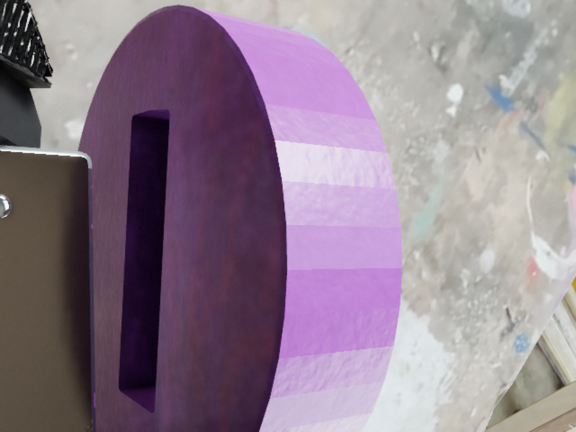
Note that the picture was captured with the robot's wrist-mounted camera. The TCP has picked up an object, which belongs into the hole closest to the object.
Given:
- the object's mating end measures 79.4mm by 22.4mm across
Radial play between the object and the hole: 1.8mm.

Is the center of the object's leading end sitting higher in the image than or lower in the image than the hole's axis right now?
lower
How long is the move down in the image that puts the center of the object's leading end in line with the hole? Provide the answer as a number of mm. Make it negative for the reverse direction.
-12.1
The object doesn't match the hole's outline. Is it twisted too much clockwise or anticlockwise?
anticlockwise
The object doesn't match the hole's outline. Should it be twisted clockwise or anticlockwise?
clockwise
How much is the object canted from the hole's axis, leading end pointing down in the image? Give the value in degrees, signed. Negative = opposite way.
-1
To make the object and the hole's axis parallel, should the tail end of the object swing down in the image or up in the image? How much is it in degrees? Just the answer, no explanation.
up, 1°
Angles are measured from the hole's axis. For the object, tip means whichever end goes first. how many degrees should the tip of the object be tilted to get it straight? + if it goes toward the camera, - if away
+3°
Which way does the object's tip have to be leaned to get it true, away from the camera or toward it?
Toward
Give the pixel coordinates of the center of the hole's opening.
[142, 256]
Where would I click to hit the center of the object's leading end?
[84, 301]
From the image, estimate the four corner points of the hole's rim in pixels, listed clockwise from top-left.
[131, 113], [170, 107], [154, 415], [118, 389]
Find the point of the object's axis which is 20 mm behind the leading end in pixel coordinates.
[8, 306]
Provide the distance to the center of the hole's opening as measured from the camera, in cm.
19.8 cm
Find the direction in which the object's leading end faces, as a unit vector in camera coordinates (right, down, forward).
[0.78, 0.02, 0.63]
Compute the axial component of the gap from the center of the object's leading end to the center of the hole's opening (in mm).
15.8 mm
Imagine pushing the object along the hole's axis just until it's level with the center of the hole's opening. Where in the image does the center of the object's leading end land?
[139, 299]
